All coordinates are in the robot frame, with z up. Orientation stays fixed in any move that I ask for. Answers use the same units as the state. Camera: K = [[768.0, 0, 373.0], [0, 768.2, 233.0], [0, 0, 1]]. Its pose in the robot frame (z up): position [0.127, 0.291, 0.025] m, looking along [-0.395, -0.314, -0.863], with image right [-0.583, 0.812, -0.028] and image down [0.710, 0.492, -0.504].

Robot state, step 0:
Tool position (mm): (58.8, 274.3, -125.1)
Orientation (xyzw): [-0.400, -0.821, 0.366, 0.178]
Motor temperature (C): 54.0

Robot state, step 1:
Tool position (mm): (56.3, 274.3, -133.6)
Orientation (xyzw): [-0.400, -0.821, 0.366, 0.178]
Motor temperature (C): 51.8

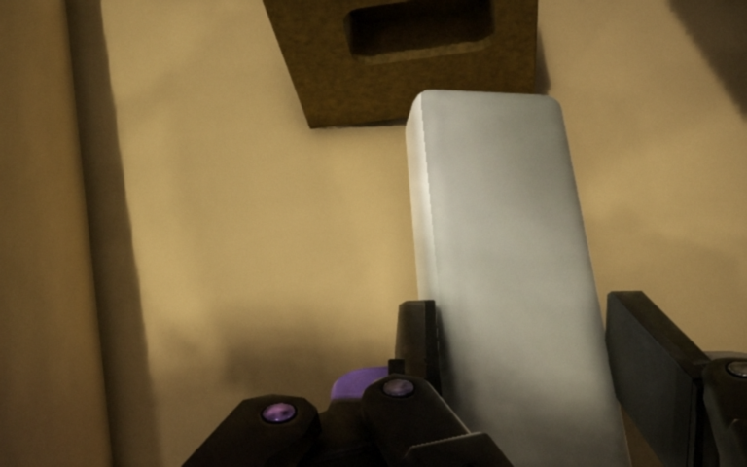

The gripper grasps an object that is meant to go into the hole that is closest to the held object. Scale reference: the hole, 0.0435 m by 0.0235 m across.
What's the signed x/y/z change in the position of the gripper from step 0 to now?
(-2.5, 0.0, -8.5)
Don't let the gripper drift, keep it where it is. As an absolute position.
(56.3, 274.3, -133.6)
